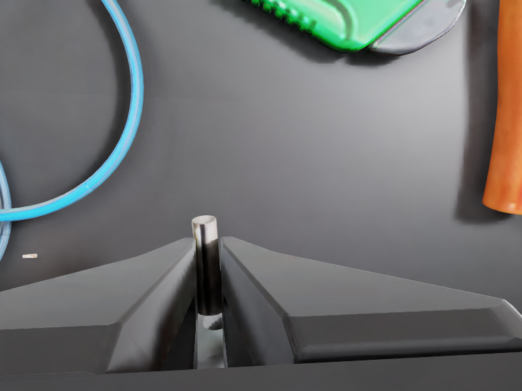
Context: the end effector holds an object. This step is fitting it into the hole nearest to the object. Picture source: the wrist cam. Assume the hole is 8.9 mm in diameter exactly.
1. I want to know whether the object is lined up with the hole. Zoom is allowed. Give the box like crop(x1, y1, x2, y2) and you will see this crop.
crop(90, 171, 310, 391)
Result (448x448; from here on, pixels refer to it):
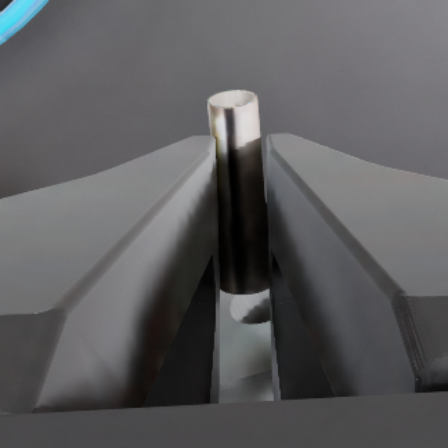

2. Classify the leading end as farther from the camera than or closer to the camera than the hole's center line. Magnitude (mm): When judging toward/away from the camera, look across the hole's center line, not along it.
Closer, 6 mm

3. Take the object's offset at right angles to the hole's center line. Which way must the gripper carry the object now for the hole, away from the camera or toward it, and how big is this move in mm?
Away from the camera, 6 mm.

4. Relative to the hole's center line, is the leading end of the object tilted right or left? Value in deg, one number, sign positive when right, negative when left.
-16

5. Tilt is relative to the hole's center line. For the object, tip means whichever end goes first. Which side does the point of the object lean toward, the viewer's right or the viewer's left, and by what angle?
The viewer's left, 16°
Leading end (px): (247, 277)
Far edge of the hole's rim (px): (258, 277)
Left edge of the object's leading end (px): (215, 283)
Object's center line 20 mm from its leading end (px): (232, 105)
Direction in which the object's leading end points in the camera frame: [0.04, 0.95, 0.32]
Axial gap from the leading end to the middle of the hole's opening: 8 mm
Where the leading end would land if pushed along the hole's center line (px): (270, 332)
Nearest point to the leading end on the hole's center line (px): (244, 245)
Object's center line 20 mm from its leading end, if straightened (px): (181, 122)
